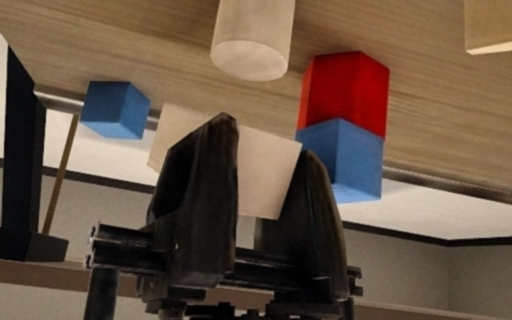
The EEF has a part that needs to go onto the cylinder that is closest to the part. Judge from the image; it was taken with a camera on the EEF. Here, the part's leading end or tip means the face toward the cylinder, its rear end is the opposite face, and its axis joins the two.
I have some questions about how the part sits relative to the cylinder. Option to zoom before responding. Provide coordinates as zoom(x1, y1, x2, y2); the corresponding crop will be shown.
zoom(130, 10, 350, 230)
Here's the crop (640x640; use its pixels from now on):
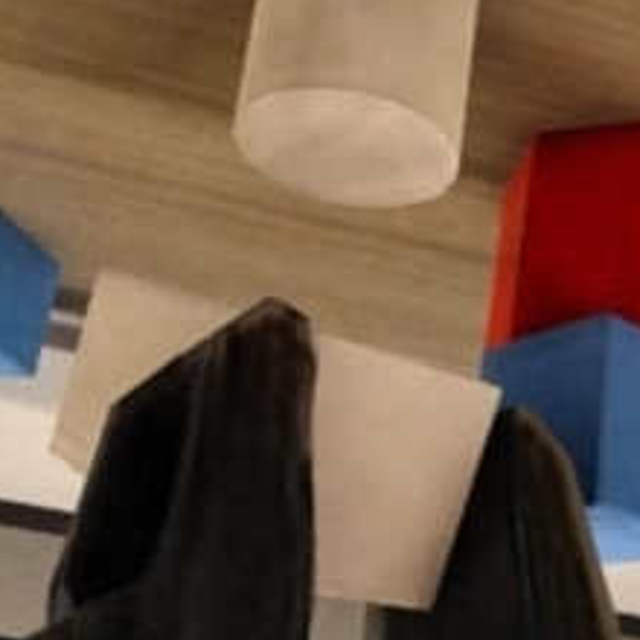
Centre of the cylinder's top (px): (345, 156)
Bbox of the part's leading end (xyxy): [98, 265, 505, 389]
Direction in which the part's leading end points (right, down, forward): [0.30, -0.95, -0.06]
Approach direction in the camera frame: [0.13, -0.95, 0.27]
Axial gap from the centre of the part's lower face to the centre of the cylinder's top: 19.2 mm
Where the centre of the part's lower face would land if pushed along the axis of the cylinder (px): (302, 193)
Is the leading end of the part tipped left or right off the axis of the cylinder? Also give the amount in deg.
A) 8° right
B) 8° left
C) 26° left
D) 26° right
A
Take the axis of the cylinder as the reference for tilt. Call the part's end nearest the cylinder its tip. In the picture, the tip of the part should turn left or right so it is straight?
left
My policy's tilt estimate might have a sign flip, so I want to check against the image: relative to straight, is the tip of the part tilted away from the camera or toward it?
The tip is tilted toward the camera.
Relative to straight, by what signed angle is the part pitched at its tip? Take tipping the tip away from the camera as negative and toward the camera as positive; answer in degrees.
+20°
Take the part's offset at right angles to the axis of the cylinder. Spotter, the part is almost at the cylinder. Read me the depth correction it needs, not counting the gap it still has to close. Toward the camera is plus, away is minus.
+12.6 mm
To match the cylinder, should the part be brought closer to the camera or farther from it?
Closer
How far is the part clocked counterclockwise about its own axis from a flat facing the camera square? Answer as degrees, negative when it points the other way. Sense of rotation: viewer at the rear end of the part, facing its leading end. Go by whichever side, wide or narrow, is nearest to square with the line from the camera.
-31
